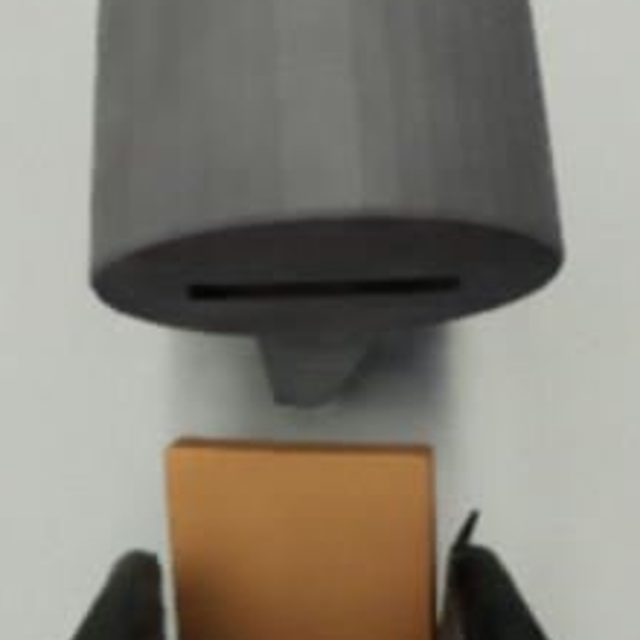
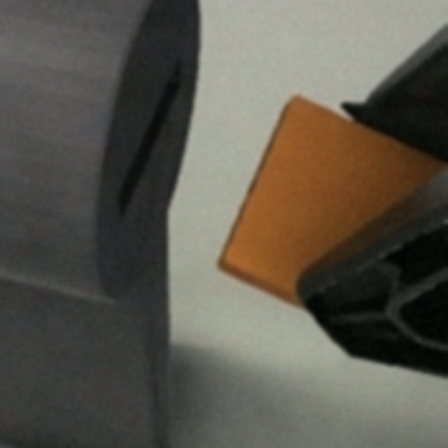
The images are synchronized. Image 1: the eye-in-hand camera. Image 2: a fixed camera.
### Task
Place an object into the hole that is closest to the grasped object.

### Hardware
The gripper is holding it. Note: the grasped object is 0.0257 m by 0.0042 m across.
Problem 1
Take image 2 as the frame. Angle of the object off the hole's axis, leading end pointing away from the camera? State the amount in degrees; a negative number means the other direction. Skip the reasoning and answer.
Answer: -18
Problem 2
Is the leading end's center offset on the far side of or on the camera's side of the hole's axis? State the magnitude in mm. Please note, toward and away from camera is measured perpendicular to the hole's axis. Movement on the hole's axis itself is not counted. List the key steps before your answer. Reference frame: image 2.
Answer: Image 2: leading end at (254, 180), hole at (151, 136)
Image 1: leading end at (296, 446), hole at (327, 289)
Let g be the gap along the axis, d the offset away from image 2's camera, and s the offset downward in image 2
s ≈ 2.9 mm
In image 2 it looks 14.3 mm out along the axis: 0.97 g + 0.23 d = 14.3
In image 1 it looks -3.7 mm across the axis (right is positive): 0.61 d - 0.79 s = -3.7
Solving: g = 15.3 mm, d = -2.3 mm
Answer: Camera's side, 2.3 mm
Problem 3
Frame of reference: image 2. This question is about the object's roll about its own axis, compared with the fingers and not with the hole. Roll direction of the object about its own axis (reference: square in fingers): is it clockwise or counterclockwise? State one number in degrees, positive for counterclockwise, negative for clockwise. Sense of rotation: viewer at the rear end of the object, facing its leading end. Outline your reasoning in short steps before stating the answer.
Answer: Across its leading end, its midline runs from (218, 265) to (289, 97)
Square in the fingers, that would run from (225, 255) to (281, 108)
So it's rolled about 14° counterclockwise
Answer: 14
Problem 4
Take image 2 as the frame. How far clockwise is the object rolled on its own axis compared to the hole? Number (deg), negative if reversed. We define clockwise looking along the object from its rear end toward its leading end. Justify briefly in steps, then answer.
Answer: Across its leading end, its midline runs from (218, 265) to (289, 97)
Matched to the hole, that would run from (227, 253) to (279, 111)
So it's rolled about 17° counterclockwise
Answer: -17
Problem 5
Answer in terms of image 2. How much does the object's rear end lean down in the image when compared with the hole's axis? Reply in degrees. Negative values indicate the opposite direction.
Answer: 14
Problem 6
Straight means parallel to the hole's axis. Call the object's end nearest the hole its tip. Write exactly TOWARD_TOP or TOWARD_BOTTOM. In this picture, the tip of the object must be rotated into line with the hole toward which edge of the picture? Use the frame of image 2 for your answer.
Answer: TOWARD_BOTTOM
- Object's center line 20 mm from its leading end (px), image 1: (305, 635)
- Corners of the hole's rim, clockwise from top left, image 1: (185, 285), (470, 275), (460, 290), (189, 300)
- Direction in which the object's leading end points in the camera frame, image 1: [-0.04, -1.00, 0.03]
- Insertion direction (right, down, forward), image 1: [-0.04, -0.91, 0.41]
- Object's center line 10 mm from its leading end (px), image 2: (324, 212)
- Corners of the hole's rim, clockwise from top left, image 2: (180, 52), (181, 82), (119, 224), (117, 195)
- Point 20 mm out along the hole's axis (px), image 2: (297, 166)
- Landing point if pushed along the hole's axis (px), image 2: (142, 157)
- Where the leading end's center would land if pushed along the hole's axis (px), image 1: (290, 291)
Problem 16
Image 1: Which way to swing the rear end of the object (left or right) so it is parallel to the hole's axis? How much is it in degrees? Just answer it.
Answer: 0°
